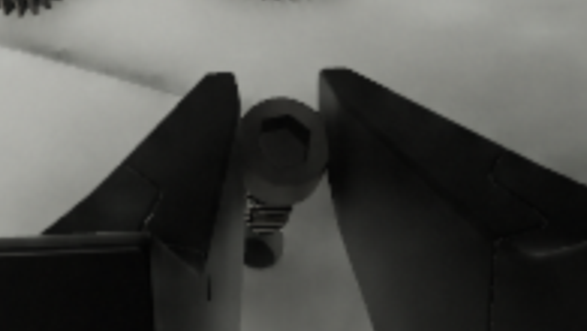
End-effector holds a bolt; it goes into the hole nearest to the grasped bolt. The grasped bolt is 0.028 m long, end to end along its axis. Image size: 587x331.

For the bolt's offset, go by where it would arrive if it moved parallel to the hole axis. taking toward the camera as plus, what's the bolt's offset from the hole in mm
-1.5 mm
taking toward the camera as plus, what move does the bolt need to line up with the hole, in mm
+1.5 mm
